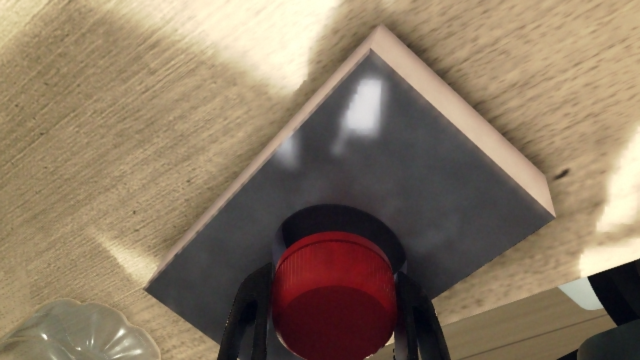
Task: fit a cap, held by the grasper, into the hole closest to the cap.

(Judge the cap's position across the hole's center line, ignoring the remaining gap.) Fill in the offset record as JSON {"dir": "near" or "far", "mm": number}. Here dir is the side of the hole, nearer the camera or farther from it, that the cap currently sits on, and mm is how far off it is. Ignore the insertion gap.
{"dir": "far", "mm": 2}
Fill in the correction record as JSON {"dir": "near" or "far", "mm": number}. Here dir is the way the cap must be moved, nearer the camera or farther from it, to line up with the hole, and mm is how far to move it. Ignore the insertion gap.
{"dir": "near", "mm": 2}
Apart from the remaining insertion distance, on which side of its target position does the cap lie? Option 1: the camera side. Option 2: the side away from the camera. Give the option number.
2
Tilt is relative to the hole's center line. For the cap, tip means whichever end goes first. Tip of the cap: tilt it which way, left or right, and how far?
11° to the right
